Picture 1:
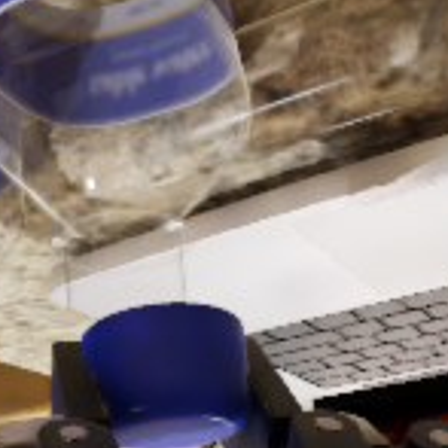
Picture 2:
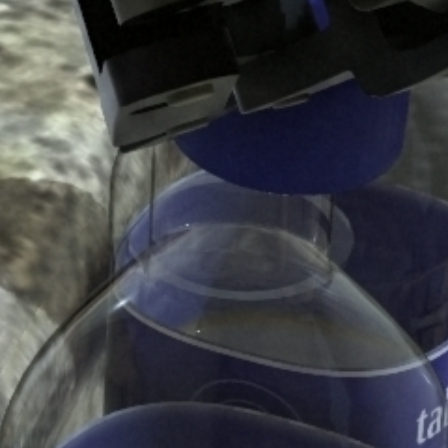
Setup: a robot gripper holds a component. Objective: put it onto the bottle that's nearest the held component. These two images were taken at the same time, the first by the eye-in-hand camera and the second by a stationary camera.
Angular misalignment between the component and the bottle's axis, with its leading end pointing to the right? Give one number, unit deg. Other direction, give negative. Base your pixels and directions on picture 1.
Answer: -1
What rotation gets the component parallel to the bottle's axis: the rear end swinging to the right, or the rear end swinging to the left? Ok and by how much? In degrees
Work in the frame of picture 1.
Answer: 1° left
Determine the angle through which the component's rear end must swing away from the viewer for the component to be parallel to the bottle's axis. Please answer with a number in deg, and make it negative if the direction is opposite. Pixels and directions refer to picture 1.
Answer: 4
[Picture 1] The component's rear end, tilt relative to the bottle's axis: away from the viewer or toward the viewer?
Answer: toward
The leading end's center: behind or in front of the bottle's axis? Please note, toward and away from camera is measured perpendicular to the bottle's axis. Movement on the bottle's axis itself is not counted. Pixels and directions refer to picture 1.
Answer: in front
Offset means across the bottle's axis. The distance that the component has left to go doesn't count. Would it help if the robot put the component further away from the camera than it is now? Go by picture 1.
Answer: Yes
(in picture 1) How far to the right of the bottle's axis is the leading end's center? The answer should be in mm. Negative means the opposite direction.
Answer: 6.7
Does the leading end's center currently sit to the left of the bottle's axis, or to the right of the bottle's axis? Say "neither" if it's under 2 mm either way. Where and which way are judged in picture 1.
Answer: right
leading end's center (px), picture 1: (162, 334)
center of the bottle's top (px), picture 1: (127, 305)
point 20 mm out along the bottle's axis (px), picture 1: (132, 397)
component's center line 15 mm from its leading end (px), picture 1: (169, 409)
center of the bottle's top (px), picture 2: (245, 146)
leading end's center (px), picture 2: (286, 130)
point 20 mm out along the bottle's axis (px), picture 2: (253, 16)
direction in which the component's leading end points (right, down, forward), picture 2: [-0.10, 0.80, 0.58]
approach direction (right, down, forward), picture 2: [-0.06, 0.85, 0.53]
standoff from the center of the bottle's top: 11.2 mm
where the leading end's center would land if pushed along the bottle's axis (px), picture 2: (281, 202)
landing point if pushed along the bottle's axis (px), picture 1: (158, 279)
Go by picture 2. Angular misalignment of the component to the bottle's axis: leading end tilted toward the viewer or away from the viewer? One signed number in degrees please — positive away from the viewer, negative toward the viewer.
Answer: 4
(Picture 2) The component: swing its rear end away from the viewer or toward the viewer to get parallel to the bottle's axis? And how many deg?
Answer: 4° away
